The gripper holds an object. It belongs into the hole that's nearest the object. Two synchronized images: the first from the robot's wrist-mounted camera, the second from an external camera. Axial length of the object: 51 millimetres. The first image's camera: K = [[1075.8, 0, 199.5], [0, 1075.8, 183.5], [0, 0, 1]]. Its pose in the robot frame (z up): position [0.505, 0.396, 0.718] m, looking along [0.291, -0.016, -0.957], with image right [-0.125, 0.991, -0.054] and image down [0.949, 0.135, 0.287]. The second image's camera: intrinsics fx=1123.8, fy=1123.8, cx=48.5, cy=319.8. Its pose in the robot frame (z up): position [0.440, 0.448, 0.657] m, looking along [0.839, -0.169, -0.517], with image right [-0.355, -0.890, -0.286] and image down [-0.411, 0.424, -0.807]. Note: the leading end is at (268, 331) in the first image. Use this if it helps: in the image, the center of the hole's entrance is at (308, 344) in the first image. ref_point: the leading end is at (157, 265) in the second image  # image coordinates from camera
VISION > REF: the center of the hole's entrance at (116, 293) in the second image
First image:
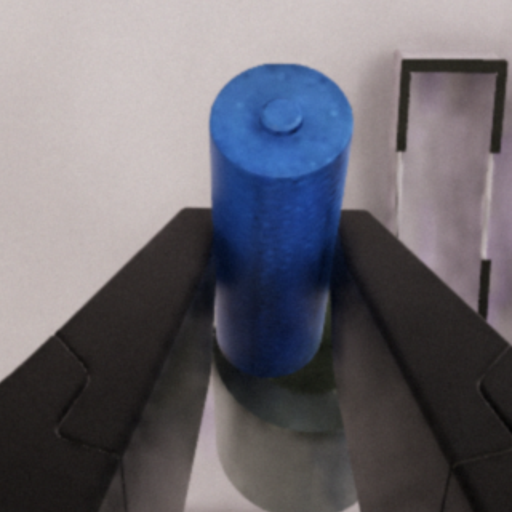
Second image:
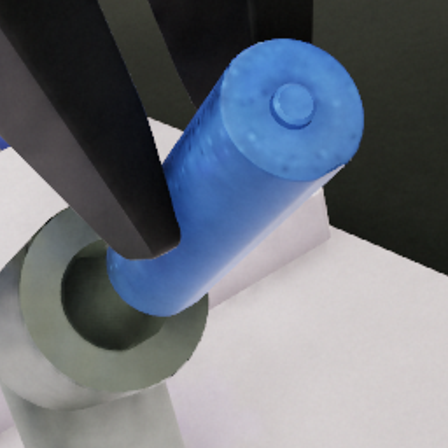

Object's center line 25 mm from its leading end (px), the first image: (272, 241)
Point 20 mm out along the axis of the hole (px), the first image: (315, 262)
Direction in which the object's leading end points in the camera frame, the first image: [0.03, 0.55, 0.84]
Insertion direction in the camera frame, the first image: [0.03, 0.64, 0.77]
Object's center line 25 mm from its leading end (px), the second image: (214, 200)
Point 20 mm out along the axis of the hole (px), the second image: (163, 264)
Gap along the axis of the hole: 4.1 mm
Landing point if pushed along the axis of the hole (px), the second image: (148, 271)
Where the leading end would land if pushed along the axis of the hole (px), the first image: (268, 346)

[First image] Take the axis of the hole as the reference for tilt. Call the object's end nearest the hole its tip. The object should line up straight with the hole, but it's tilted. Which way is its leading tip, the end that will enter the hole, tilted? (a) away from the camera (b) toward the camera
a

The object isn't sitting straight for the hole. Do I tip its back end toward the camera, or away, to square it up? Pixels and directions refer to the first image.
Away

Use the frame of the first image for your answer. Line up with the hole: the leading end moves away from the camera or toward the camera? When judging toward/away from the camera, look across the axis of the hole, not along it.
Away

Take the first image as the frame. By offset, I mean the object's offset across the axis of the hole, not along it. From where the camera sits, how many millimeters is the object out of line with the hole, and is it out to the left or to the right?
5.7 mm, to the left

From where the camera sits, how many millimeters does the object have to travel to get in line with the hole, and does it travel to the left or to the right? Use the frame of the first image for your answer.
5.7 mm, to the right

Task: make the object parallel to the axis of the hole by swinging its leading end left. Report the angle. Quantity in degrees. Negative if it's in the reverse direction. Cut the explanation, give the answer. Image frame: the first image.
-1

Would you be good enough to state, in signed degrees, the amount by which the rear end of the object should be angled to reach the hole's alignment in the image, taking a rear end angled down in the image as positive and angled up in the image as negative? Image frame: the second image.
+5°

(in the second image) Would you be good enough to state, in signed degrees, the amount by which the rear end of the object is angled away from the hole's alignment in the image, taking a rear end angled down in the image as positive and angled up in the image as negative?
-5°
